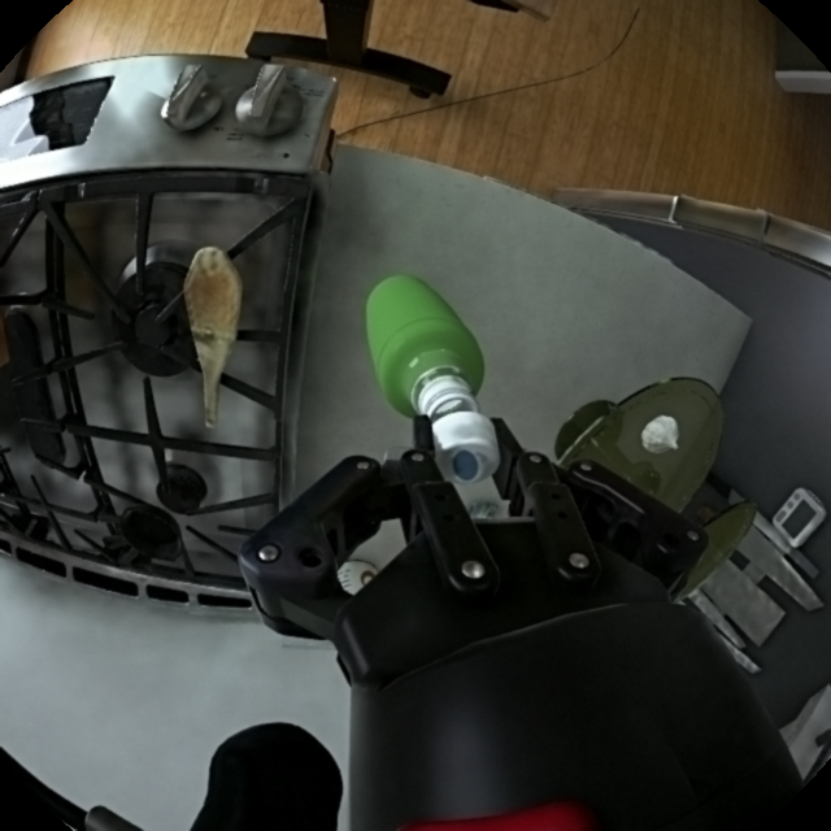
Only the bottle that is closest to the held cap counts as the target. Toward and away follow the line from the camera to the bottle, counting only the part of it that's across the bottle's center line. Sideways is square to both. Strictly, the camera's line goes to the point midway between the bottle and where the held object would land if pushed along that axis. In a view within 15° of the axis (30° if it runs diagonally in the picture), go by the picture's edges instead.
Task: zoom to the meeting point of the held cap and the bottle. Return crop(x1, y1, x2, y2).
crop(370, 370, 500, 500)
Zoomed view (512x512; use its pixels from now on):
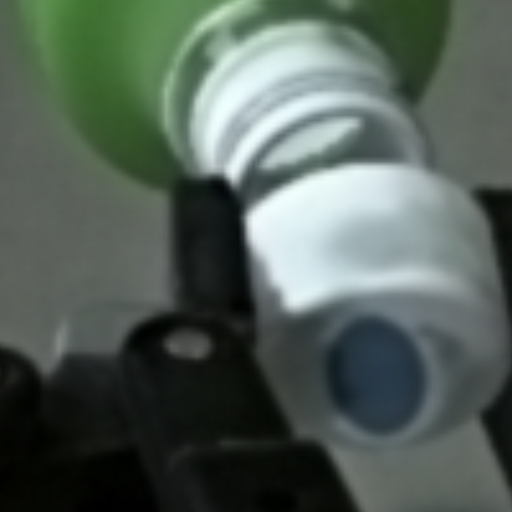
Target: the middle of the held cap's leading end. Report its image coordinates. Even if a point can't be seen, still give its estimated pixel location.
(359, 260)
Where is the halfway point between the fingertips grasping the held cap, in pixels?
(341, 260)
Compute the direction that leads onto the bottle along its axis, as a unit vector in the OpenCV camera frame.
[-0.17, -0.52, 0.83]
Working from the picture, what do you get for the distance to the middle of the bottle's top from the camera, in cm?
17.7 cm
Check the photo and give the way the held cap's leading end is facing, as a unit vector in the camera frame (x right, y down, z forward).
[-0.03, -0.69, 0.72]
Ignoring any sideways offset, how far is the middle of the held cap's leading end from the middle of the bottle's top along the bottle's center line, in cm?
1.51 cm
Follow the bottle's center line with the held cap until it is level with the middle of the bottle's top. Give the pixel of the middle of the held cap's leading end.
(325, 188)
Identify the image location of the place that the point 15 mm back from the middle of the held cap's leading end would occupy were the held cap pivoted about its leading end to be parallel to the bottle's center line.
(398, 341)
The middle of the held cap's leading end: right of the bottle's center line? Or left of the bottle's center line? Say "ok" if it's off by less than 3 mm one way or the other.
ok
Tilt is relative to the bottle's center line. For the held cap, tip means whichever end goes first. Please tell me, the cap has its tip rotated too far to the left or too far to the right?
Too far to the right.
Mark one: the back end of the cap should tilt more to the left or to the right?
right
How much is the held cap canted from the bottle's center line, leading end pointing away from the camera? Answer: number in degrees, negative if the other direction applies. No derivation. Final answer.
-7.4
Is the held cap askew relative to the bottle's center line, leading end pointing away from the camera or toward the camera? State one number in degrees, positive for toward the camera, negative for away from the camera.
7.4
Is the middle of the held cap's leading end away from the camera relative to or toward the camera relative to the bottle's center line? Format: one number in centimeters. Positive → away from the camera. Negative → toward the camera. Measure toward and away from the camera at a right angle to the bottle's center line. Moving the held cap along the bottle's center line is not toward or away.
-0.20
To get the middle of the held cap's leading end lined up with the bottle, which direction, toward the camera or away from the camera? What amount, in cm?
Away, 0.20 cm
